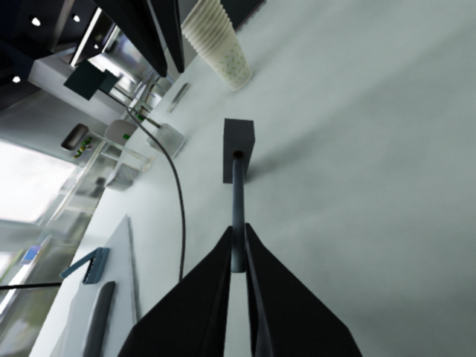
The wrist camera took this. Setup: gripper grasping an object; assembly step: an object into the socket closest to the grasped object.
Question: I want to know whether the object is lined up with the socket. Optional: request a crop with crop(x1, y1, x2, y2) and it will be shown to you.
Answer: crop(190, 120, 290, 220)
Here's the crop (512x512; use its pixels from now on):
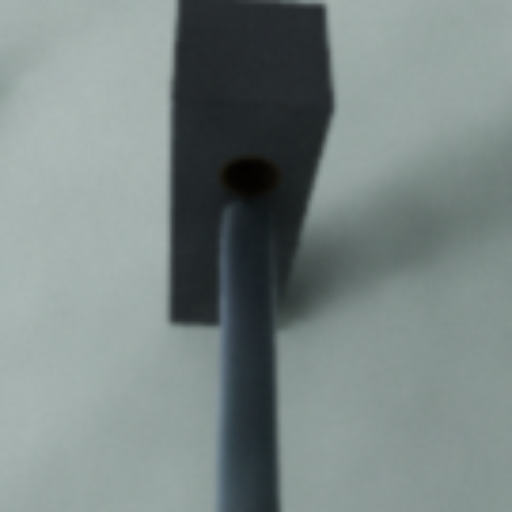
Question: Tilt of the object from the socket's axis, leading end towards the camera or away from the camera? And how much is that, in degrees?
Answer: away, 3 degrees
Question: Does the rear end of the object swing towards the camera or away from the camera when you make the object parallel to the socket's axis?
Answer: away
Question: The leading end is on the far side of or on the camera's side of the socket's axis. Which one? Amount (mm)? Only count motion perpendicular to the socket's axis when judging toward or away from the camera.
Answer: far side, 8.5 mm
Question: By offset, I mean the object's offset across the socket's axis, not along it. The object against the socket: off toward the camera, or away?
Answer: away
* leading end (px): (247, 212)
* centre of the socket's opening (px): (249, 176)
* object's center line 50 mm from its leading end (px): (247, 454)
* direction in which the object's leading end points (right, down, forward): [0.00, -0.83, 0.56]
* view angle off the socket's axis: 49 degrees
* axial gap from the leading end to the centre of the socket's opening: 1.7 mm
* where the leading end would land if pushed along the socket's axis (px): (247, 205)
